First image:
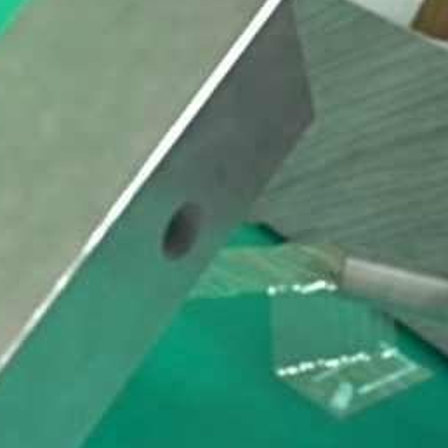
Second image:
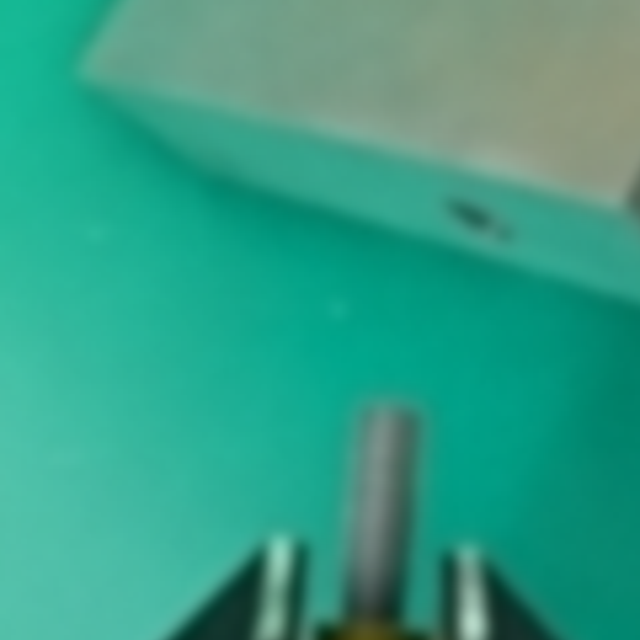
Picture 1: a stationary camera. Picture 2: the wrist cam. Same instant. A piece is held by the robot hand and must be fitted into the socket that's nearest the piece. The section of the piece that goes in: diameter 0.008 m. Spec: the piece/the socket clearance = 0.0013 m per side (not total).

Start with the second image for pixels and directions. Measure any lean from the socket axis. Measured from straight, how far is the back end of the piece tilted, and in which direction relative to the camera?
6°, toward the camera
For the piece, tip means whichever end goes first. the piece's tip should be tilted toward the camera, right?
yes
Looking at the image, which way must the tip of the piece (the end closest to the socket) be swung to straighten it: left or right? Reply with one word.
right
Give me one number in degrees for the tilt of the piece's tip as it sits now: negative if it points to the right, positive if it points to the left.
+23°
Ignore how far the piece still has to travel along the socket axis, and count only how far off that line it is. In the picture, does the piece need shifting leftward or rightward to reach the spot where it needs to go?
It needs shifting leftward.
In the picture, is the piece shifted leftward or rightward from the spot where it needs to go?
It's shifted rightward.
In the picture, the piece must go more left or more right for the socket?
More left
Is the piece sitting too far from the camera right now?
No
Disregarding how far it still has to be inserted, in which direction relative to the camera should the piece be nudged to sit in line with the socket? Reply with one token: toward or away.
away
